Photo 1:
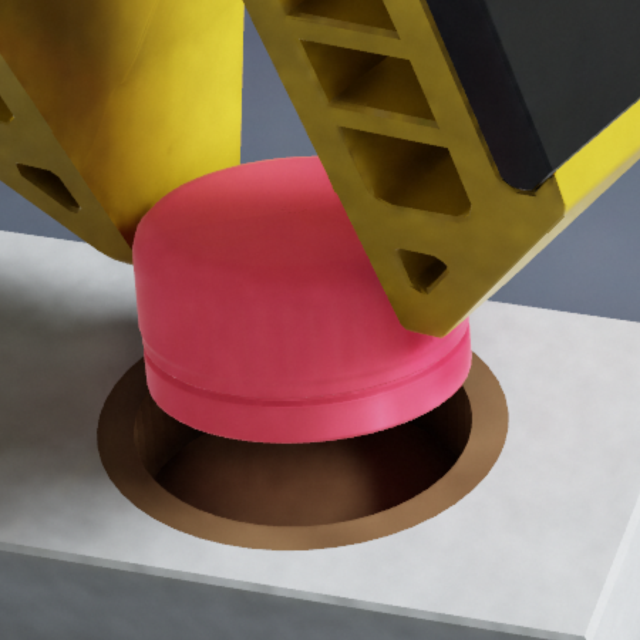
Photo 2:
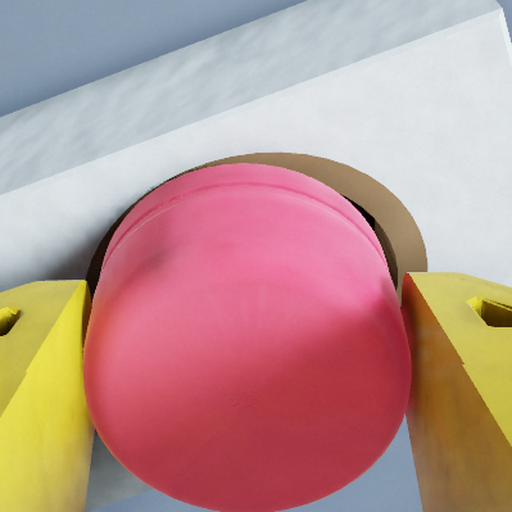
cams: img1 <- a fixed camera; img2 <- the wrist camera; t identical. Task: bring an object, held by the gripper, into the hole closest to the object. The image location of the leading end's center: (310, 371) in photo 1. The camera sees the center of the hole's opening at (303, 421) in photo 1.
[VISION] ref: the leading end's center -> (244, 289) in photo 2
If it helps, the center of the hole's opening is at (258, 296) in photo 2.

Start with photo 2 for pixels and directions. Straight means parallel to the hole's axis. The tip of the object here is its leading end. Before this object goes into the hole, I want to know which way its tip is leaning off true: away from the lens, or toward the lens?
Away from the lens

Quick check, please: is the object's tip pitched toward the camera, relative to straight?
No

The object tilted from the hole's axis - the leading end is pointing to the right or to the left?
right

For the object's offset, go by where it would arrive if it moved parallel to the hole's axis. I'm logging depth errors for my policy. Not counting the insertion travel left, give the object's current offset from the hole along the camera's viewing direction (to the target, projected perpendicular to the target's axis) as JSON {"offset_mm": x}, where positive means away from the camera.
{"offset_mm": -4}

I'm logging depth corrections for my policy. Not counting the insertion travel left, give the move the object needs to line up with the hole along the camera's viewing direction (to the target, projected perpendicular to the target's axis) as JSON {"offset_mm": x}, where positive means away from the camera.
{"offset_mm": 4}
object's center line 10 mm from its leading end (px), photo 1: (302, 276)
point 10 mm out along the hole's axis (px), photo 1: (297, 336)
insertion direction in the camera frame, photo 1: [-0.01, 0.78, 0.62]
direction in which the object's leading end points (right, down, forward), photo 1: [0.03, 0.88, 0.48]
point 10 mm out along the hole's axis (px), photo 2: (272, 364)
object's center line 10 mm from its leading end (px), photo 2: (245, 350)
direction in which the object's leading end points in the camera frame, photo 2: [0.02, -0.34, 0.94]
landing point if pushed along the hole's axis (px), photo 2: (240, 271)
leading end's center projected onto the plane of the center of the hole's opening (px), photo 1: (311, 394)

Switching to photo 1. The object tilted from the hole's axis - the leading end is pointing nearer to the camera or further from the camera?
nearer

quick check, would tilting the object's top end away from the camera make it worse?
yes
